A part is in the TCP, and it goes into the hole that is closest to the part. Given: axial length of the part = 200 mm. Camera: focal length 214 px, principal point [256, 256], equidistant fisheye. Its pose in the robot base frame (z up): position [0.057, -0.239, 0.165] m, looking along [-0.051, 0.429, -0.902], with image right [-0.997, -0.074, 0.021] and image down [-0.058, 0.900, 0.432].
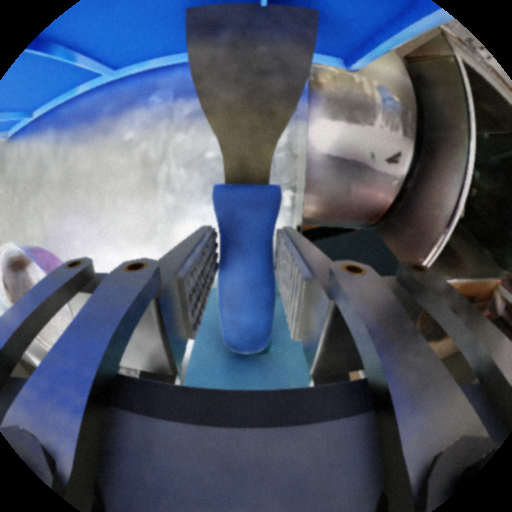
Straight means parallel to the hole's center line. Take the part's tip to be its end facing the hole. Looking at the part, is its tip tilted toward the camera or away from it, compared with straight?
away
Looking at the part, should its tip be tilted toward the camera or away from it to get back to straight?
toward
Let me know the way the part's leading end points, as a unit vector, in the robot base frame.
[-0.05, 1.00, -0.01]
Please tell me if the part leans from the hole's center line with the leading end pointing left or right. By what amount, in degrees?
Right, 7.8 degrees
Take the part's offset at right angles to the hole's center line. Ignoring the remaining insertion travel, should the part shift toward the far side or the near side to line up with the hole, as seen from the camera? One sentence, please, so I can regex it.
It should shift toward the far side.
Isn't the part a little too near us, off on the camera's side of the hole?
Yes
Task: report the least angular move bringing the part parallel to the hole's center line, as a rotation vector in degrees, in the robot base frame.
[0, 0, -8]
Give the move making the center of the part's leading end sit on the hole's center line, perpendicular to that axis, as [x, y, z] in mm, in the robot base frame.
[-2.0, 0.2, -7.2]
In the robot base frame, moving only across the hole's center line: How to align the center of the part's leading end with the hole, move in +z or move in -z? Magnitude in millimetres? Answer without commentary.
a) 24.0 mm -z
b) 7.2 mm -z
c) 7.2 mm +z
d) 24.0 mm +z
b
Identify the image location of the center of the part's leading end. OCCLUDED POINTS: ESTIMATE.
[246, 349]
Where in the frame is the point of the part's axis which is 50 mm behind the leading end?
[246, 289]
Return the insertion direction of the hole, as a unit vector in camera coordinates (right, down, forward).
[-0.16, 0.89, 0.42]
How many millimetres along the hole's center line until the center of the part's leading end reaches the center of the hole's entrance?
1.6 mm
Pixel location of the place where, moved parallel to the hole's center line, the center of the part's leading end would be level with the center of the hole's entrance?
[246, 350]
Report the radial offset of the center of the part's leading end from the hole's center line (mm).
7.5 mm
